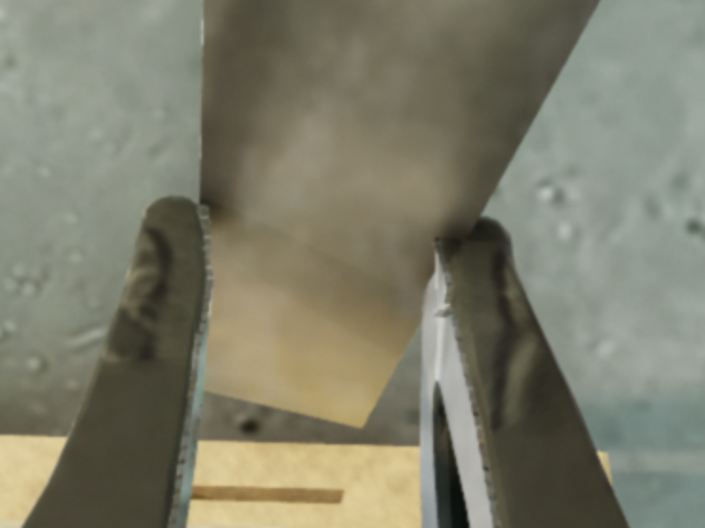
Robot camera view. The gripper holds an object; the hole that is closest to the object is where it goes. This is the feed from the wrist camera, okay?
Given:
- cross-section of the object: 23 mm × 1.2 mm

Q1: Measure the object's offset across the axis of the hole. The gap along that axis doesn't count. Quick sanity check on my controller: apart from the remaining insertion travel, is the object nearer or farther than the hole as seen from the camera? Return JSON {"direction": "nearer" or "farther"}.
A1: {"direction": "farther"}
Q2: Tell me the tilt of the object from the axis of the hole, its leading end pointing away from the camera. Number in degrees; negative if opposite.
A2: 10.3
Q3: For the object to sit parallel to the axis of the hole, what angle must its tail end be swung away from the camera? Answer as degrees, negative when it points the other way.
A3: 10.3
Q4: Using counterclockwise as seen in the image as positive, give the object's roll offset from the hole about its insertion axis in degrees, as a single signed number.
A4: -11.7
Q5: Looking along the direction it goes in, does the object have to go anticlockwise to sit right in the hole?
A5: Yes
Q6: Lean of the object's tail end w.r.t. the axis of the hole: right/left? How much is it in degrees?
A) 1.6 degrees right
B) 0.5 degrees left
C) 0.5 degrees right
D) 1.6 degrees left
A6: A
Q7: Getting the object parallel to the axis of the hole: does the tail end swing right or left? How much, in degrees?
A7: left, 1.6 degrees
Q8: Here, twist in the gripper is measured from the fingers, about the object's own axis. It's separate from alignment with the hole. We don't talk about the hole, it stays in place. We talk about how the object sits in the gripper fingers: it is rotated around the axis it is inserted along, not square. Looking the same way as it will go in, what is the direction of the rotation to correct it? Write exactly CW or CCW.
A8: CCW
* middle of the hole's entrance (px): (258, 494)
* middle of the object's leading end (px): (279, 404)
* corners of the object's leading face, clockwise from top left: (198, 380), (363, 420), (362, 428), (196, 389)
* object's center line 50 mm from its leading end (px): (307, 300)
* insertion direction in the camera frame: [-0.03, 0.57, 0.82]
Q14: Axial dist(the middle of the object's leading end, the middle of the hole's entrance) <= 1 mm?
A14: no
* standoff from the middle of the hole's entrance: 9.3 mm
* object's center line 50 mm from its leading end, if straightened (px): (304, 219)
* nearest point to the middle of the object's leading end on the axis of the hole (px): (261, 470)
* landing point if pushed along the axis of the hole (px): (276, 430)
